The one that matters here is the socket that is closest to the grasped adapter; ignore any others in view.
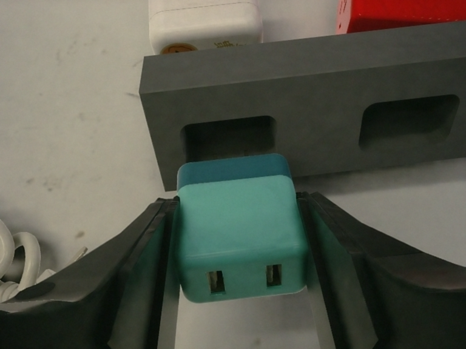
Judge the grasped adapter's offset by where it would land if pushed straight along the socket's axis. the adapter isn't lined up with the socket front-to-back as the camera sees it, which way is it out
forward, toward the camera

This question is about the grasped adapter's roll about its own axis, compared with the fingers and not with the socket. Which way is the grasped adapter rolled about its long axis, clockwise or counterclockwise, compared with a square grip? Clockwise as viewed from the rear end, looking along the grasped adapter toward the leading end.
Counterclockwise

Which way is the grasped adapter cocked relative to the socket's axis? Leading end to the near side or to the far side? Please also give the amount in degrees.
0 degrees

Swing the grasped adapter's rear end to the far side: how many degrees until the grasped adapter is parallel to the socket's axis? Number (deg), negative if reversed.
0

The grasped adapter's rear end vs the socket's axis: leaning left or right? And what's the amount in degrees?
Left, 1 degree
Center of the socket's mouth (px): (230, 144)
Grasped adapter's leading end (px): (231, 155)
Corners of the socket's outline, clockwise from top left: (177, 125), (277, 114), (277, 162), (187, 172)
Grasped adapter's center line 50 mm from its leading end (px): (241, 250)
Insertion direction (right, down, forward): [-0.08, -0.67, 0.74]
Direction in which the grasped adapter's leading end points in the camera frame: [-0.07, -0.67, 0.74]
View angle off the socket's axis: 39 degrees

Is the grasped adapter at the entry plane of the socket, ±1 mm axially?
No
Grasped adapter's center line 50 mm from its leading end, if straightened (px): (243, 250)
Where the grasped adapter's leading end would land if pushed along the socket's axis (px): (228, 137)
